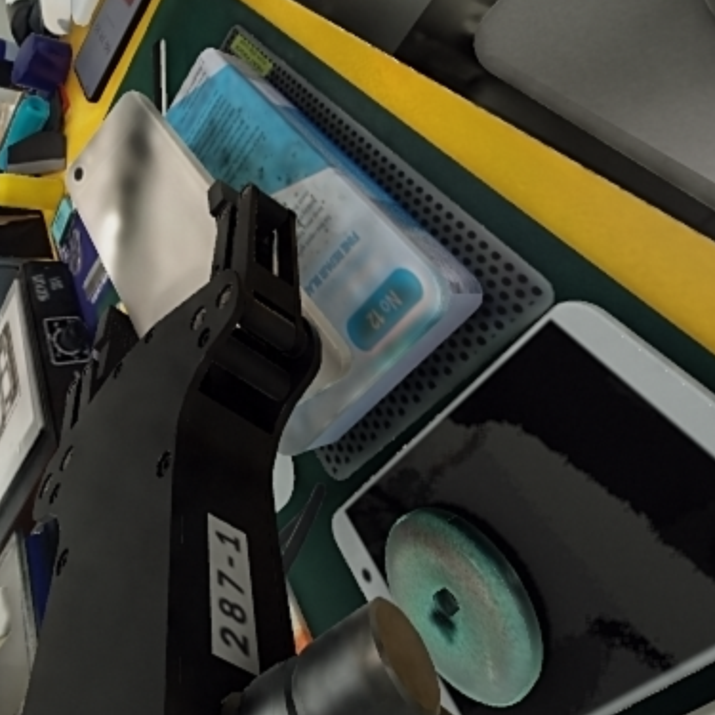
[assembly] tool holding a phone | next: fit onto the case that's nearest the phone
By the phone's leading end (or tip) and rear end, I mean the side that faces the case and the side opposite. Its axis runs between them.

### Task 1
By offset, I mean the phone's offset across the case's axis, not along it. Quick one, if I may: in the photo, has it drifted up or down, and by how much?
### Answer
Down, 18.4 mm
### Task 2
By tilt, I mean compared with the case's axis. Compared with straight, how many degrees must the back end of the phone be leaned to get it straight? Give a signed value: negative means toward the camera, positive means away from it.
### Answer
+14°
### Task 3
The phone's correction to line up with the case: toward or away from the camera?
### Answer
Away
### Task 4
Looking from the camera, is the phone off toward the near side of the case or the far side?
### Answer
Near side
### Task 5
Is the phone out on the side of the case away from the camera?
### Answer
No
